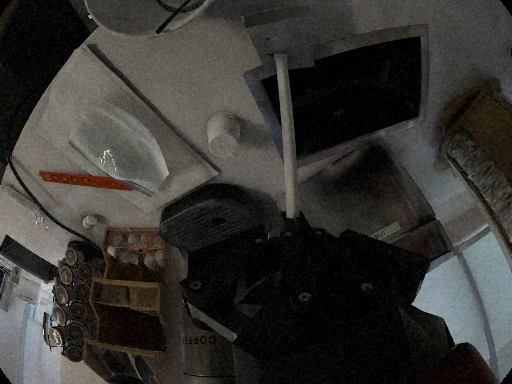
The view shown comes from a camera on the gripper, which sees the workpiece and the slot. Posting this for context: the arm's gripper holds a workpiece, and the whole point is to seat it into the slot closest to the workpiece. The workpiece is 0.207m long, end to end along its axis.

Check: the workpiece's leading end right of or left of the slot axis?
Right
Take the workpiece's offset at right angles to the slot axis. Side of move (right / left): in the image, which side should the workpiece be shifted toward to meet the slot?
Left
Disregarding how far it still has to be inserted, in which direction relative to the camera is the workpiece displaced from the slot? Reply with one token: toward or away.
toward
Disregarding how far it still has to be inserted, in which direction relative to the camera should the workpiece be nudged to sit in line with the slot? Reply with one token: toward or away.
away
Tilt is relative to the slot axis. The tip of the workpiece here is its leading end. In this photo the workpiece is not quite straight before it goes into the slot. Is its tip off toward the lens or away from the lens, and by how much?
Away from the lens, 4.3°
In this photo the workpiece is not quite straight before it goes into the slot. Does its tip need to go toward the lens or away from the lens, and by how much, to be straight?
Toward the lens, 4.3°
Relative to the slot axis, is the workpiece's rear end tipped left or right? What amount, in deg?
Left, 1.1°
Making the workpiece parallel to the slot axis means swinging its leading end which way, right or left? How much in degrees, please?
Left, 1.1°
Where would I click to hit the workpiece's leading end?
[280, 54]
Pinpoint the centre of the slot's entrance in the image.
[273, 55]
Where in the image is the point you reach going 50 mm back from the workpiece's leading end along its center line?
[285, 98]
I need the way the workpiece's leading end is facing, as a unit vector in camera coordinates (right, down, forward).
[-0.04, -1.00, 0.08]
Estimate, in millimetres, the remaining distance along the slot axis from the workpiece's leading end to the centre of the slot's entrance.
2 mm
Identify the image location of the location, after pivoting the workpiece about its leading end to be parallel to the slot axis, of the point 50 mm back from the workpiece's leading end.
[286, 100]
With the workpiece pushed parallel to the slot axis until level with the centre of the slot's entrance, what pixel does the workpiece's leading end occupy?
[280, 52]
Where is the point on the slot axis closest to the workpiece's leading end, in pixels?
[273, 56]
